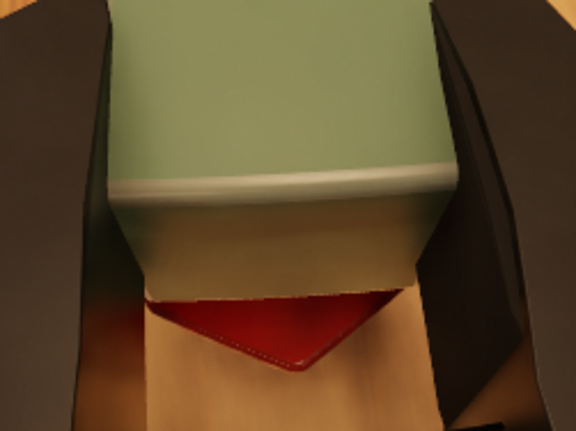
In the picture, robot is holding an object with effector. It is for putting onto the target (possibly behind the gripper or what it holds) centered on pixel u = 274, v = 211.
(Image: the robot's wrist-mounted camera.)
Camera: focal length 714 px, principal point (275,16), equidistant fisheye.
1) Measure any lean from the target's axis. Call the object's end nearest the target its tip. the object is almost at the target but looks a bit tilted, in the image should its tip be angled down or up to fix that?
its tip should be angled up.
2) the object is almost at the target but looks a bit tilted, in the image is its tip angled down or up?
its tip is angled down.
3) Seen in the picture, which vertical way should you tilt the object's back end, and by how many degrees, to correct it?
Down, 8°
